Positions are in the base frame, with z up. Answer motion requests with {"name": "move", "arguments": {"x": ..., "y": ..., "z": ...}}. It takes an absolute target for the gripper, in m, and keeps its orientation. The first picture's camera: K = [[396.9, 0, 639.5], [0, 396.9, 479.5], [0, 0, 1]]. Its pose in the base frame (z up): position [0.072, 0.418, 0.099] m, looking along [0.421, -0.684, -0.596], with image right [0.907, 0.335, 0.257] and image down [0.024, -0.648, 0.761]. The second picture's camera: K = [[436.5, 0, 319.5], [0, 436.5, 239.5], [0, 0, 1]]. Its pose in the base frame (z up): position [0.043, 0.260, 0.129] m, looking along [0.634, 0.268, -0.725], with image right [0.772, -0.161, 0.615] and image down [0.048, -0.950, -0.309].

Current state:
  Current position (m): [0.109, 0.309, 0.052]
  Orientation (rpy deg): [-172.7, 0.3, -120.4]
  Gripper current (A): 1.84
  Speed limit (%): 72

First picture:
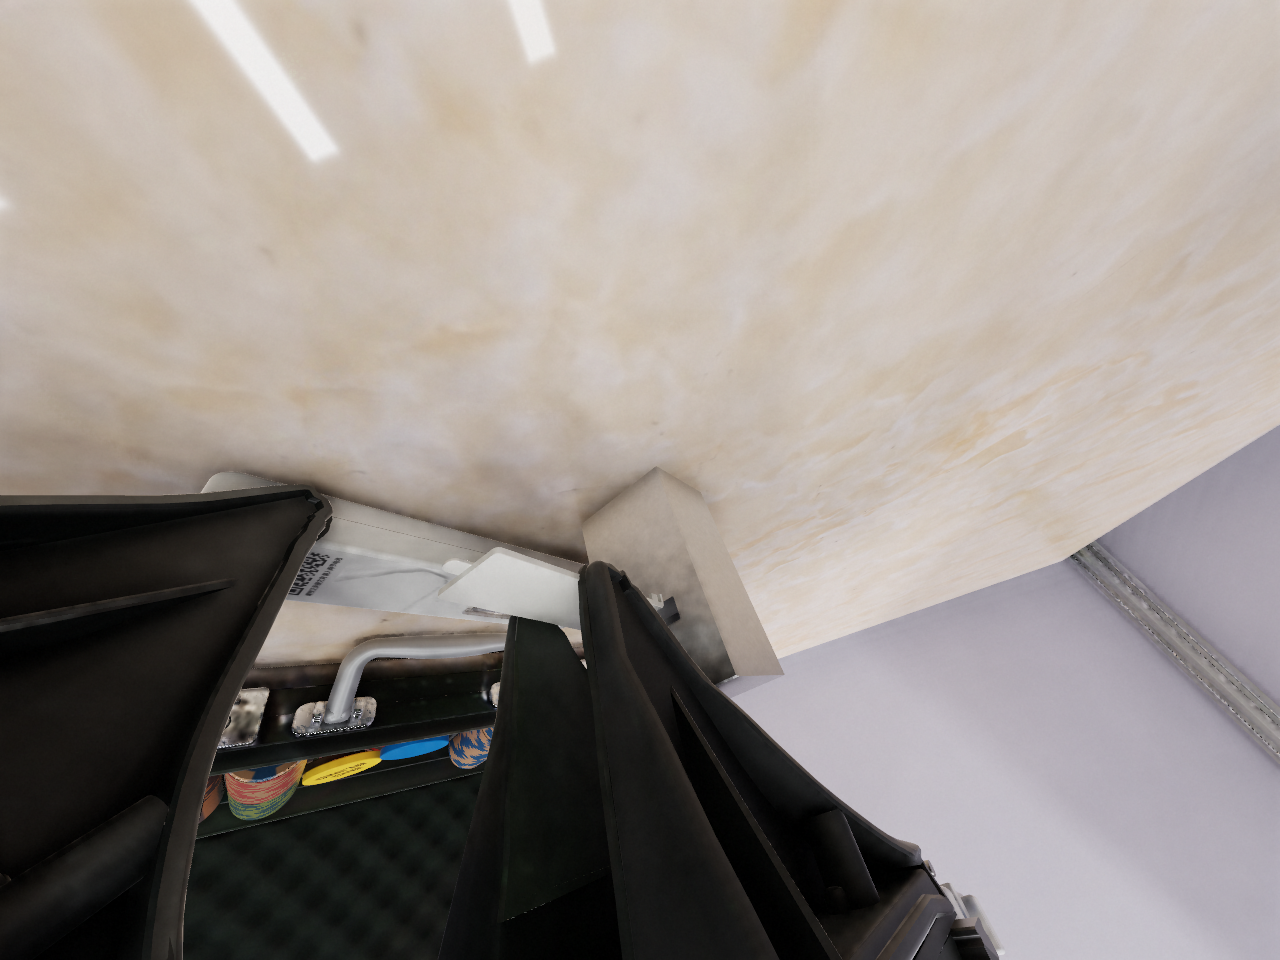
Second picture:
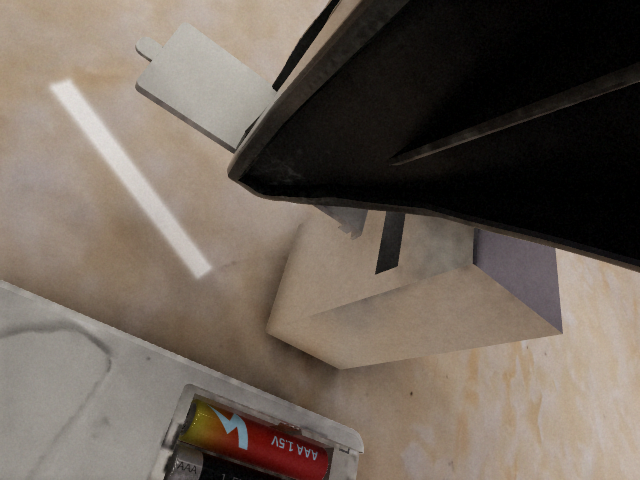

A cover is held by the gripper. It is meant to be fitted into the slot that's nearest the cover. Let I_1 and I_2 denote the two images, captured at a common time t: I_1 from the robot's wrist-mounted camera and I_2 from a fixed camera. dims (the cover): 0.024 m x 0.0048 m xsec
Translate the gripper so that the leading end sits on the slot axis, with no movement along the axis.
{"name": "move", "arguments": {"x": 0.108, "y": 0.306, "z": 0.053}}
